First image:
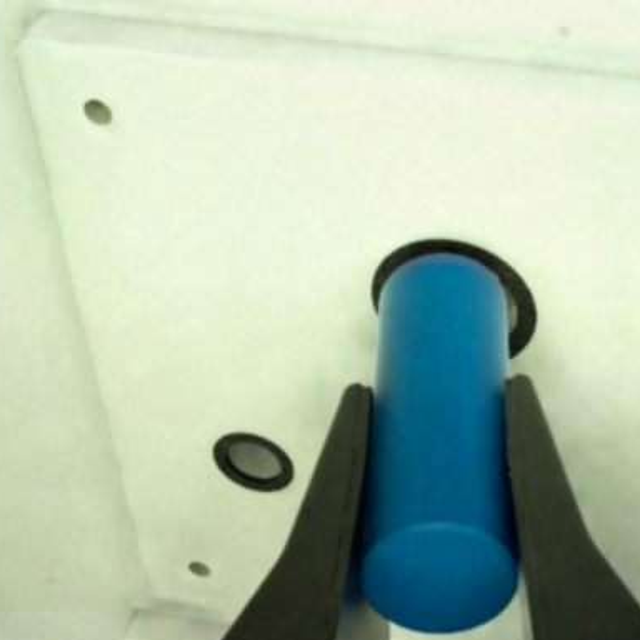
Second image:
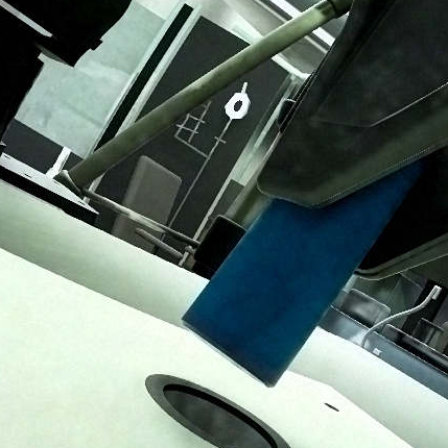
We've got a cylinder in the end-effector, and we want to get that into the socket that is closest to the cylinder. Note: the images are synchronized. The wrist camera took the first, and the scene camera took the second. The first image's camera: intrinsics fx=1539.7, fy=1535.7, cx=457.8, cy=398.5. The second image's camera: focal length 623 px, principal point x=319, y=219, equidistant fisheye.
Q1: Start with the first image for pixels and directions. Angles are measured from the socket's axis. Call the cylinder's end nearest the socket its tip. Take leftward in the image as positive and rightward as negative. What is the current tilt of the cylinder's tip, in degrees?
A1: 11°

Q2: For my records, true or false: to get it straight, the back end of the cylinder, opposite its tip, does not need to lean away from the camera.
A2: False

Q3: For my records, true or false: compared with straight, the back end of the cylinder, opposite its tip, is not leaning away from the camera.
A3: True

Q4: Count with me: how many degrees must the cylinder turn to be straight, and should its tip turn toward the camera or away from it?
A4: 9 degrees, toward the camera.

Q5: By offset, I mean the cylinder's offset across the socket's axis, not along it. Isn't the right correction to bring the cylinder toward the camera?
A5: No
